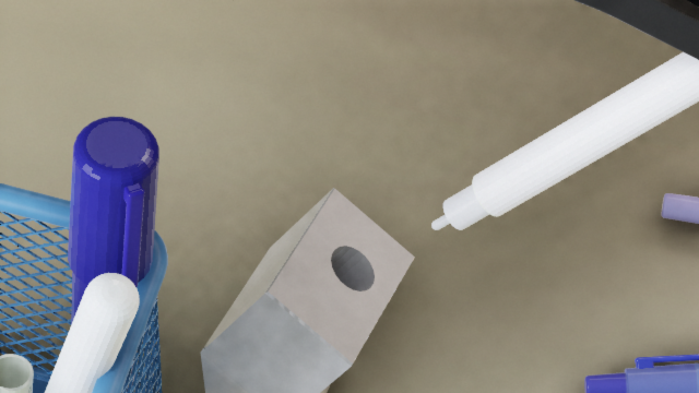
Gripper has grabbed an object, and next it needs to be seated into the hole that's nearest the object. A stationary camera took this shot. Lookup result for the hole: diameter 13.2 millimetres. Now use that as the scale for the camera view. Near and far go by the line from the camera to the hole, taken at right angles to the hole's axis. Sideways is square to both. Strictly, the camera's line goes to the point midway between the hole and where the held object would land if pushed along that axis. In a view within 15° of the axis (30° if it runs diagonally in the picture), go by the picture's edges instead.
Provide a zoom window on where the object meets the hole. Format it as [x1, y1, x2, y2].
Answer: [250, 70, 540, 360]
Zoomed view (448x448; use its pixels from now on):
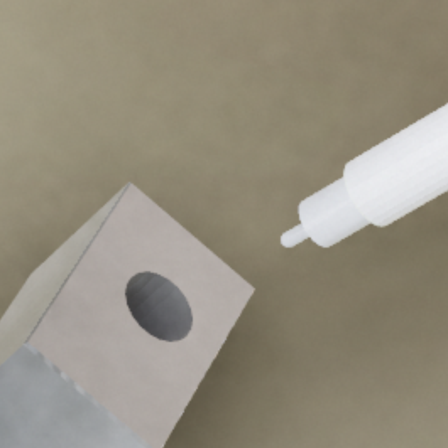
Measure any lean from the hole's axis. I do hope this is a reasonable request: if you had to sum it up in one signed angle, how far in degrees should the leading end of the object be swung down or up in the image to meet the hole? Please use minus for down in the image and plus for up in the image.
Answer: -10°
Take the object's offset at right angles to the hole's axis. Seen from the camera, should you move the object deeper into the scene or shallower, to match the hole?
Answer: Shallower
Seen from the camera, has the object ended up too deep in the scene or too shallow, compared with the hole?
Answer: Too deep
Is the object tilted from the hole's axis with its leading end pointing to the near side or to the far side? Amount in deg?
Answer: near side, 10°
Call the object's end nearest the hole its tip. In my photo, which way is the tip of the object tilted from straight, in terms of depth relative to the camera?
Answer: Toward the camera
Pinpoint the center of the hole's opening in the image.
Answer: [159, 306]
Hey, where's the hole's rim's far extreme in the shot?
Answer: [179, 288]
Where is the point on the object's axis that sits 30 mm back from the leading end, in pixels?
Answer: [426, 159]
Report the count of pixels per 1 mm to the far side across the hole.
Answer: 4.1
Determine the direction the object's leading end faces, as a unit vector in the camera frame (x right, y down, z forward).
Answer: [-0.74, 0.45, 0.51]
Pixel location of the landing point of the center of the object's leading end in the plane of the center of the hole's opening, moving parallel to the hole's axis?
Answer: [196, 318]
